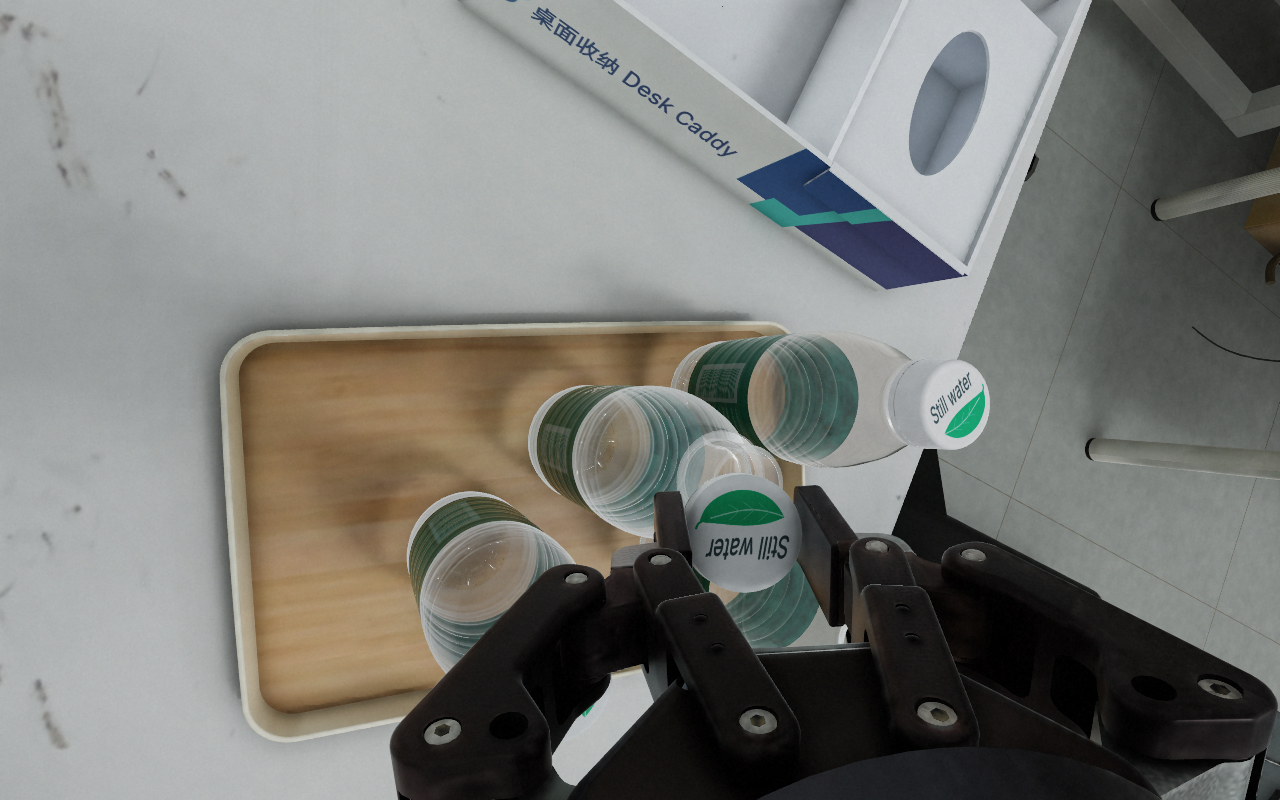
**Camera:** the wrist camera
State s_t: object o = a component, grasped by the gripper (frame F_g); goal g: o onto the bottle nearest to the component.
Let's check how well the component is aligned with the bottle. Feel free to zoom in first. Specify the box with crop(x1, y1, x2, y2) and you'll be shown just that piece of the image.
crop(610, 410, 840, 640)
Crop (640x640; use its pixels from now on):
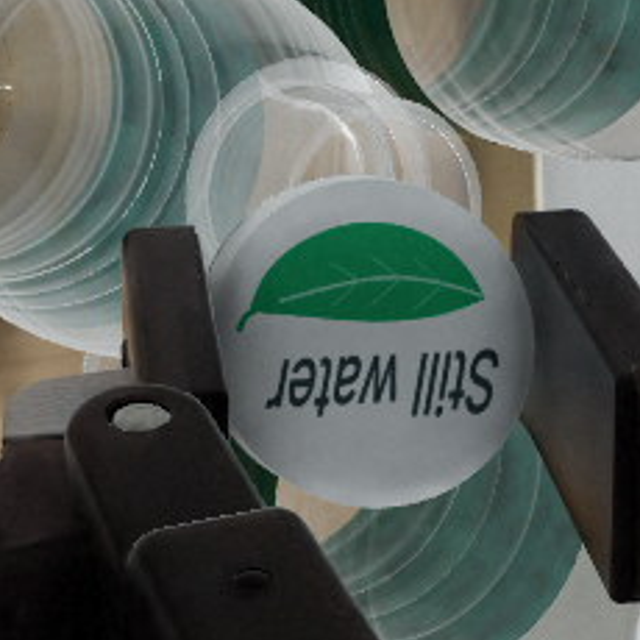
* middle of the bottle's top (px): (383, 212)
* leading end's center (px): (352, 332)
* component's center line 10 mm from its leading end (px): (365, 338)
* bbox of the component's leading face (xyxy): [194, 174, 509, 493]
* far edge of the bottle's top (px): (478, 245)
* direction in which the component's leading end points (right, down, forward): [0.00, 0.12, 0.99]
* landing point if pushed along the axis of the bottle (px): (302, 313)
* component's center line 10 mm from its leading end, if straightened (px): (401, 352)
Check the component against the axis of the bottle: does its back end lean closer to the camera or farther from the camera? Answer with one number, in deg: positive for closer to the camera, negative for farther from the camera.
+23
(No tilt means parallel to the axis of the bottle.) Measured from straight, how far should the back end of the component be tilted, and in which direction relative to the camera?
23°, away from the camera
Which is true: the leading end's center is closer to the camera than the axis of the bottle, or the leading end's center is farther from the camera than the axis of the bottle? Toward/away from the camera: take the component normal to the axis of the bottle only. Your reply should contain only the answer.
closer
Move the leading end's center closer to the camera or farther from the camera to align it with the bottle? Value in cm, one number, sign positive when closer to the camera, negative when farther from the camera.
-0.59
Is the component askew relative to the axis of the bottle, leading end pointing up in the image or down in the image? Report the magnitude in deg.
1 deg down
